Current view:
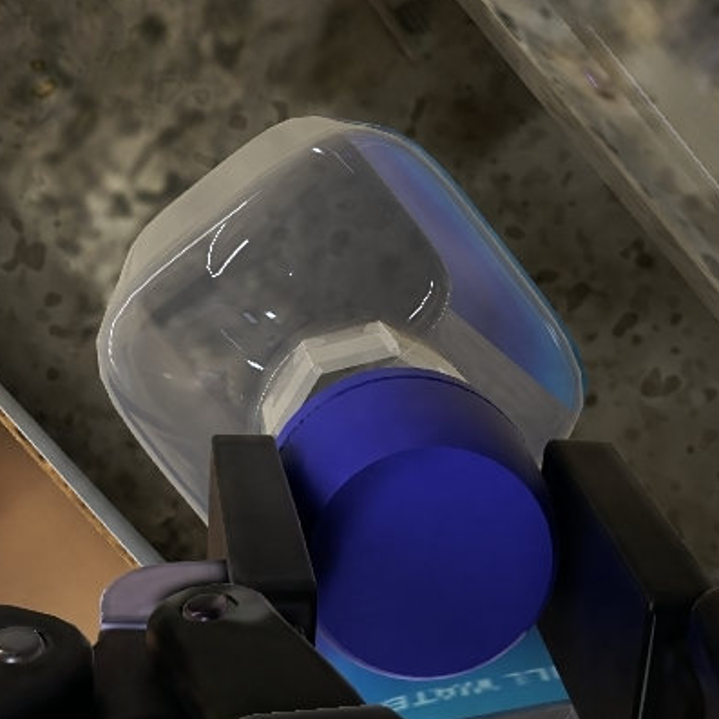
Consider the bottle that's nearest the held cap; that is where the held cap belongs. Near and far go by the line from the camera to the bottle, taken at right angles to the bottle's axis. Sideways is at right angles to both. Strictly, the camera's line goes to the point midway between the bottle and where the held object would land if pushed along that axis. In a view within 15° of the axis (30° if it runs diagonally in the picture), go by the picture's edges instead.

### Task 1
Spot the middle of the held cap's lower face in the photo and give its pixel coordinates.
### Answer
(394, 496)
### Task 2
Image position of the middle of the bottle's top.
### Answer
(380, 452)
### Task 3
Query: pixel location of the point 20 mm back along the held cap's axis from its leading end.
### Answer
(427, 558)
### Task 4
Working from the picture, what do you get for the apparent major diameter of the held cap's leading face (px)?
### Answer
276 px
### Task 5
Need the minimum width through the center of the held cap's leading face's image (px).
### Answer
256 px
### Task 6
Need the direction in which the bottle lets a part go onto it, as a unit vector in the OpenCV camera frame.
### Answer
[0.04, -0.16, 0.99]
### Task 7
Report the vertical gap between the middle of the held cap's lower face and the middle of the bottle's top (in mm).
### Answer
3.5 mm
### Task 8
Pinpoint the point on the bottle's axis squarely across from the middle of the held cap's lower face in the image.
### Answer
(383, 459)
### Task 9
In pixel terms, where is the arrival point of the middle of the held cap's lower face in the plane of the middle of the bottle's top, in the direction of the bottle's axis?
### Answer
(390, 489)
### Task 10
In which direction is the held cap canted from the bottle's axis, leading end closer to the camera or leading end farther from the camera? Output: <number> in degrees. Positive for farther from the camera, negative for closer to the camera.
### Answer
-4.0
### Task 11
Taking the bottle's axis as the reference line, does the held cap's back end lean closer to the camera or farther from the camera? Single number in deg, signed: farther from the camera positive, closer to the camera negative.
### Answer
4.0
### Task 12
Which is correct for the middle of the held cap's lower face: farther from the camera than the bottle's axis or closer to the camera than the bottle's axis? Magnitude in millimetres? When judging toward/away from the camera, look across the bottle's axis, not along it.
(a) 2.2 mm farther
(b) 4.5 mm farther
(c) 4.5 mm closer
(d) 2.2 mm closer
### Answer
b
